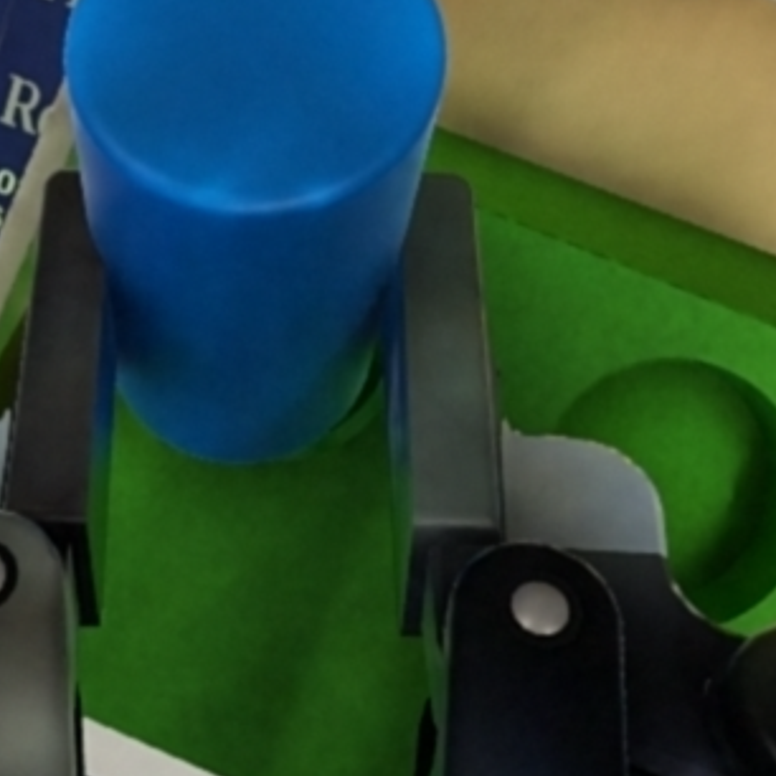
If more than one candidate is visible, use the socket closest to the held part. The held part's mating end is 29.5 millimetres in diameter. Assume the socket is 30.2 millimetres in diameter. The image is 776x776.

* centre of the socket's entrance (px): (275, 328)
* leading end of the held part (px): (239, 336)
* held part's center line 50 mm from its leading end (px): (248, 99)
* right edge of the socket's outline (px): (408, 329)
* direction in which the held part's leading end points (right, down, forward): [0.05, 0.49, 0.87]
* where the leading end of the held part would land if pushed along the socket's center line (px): (239, 332)
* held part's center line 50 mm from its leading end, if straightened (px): (235, 380)
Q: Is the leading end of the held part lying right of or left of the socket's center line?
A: left
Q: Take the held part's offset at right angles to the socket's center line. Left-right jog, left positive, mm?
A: -4 mm
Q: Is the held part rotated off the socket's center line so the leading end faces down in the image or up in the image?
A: down
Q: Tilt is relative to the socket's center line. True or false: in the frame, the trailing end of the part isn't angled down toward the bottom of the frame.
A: True
